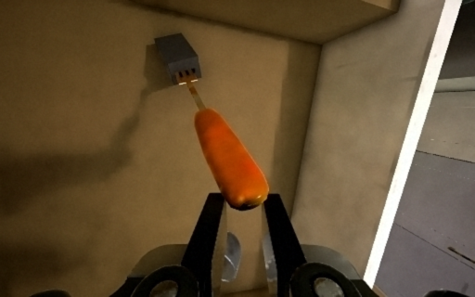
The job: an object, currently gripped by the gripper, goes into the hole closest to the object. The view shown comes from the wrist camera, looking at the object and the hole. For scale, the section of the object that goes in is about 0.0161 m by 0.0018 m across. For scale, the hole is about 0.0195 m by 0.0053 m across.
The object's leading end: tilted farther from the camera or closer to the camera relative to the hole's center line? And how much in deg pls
Farther, 13.6°
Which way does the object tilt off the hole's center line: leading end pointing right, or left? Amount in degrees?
Right, 0.4°
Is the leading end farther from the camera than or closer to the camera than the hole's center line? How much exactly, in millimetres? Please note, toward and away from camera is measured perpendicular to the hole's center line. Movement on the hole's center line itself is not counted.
Closer, 11 mm
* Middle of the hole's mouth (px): (185, 73)
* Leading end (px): (182, 71)
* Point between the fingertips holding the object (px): (244, 213)
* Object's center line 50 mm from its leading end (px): (194, 92)
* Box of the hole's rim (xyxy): [176, 68, 195, 77]
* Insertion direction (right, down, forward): [-0.46, -0.73, 0.51]
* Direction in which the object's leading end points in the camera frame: [-0.38, -0.60, 0.70]
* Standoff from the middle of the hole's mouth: 13 mm
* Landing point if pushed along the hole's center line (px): (178, 64)
